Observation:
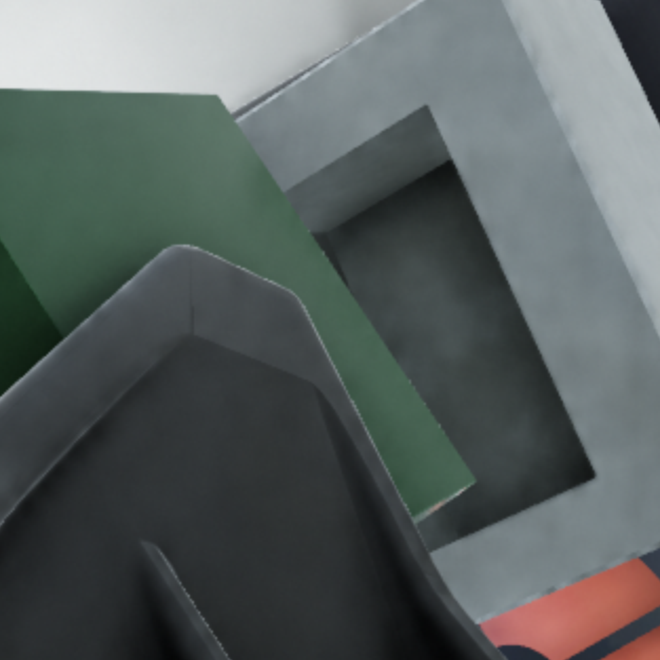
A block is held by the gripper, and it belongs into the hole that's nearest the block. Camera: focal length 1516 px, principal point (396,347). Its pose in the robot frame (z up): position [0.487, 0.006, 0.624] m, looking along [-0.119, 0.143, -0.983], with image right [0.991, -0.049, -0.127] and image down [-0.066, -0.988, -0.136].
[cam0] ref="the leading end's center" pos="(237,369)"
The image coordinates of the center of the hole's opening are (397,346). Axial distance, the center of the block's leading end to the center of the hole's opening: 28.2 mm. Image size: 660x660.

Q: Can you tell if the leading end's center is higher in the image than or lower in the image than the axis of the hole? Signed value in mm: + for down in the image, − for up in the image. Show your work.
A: Leading end at (237,369), hole at (397,346)
Gap along the axis ≈ 28.2 mm
Pushed straight in, it lands at (394,350)
Its miss has a component of 3.8 px down in the image
Scale that way ≈ 9.89 px/mm
Offset = 3.8 / 9.89 = 0.4 mm
Answer: 0.4

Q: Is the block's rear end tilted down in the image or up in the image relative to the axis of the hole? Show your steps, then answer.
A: Leading end at (237,369)
10 mm back along its center line: (171,388)
If it were straight, that would be at (166,378)
The difference has a component of 10.8 px down in the image
At about 12.67 px/mm, that's 10.8 / 12.67 = 0.9 mm
Its rear end leans asin(0.9 / 10) = 5° that way, so its leading end points up in the image
Answer: Down

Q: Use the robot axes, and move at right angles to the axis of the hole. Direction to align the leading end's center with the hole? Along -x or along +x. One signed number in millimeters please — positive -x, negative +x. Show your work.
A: Move down in the image ≈ -0.4 mm, along [0.05, -0.99, -0.15]
Move farther from the camera ≈ -0.5 mm, along [-0.93, 0.01, -0.37]
x: -0.4 × 0.05 + -0.5 × -0.93 = 0.4 mm
Answer: -0.4

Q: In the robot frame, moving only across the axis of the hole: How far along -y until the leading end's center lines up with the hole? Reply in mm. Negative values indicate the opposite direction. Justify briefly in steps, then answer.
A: Move down in the image ≈ -0.4 mm, along [0.05, -0.99, -0.15]
Move farther from the camera ≈ -0.5 mm, along [-0.93, 0.01, -0.37]
y: -0.4 × -0.99 + -0.5 × 0.01 = 0.4 mm
Answer: -0.4

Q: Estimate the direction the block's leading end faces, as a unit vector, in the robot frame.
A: [0.32, 0.24, -0.91]

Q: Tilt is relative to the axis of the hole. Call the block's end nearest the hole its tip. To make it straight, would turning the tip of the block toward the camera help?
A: Yes

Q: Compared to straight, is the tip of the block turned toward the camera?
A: No

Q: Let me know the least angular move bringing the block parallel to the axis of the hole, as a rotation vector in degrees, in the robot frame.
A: [-4, -2, -2]

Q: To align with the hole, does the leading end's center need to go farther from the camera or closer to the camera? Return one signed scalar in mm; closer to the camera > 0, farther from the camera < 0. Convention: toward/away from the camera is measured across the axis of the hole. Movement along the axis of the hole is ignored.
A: 0.5

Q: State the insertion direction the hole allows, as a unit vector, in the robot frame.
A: [0.36, 0.16, -0.92]

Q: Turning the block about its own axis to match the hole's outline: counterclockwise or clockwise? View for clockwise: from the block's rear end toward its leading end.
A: Clockwise
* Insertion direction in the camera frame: [0.47, -0.06, 0.88]
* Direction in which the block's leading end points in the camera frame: [0.42, -0.14, 0.90]
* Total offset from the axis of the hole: 0.6 mm
